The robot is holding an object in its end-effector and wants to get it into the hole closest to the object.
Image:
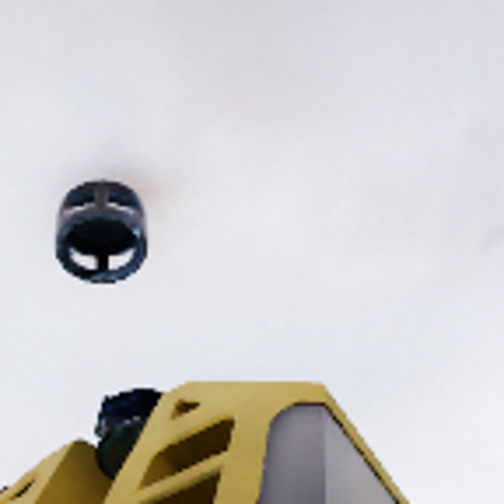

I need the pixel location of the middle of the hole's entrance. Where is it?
(101, 250)

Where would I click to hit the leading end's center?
(142, 420)

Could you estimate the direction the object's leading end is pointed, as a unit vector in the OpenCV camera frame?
[0.00, -0.63, 0.78]

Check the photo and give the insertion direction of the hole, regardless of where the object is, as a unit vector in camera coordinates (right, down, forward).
[-0.02, -0.72, 0.69]

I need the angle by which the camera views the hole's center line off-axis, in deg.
39°

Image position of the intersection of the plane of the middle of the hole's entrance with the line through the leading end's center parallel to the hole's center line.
(138, 266)

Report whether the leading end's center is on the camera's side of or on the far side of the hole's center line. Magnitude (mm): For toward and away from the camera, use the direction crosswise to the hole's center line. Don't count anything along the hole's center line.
Far side, 3.5 mm

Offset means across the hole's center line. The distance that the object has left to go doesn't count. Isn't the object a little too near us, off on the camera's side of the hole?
No

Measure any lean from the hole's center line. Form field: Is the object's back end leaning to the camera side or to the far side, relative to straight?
The back end leans 7° to the camera side.

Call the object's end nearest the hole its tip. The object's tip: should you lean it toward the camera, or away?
toward
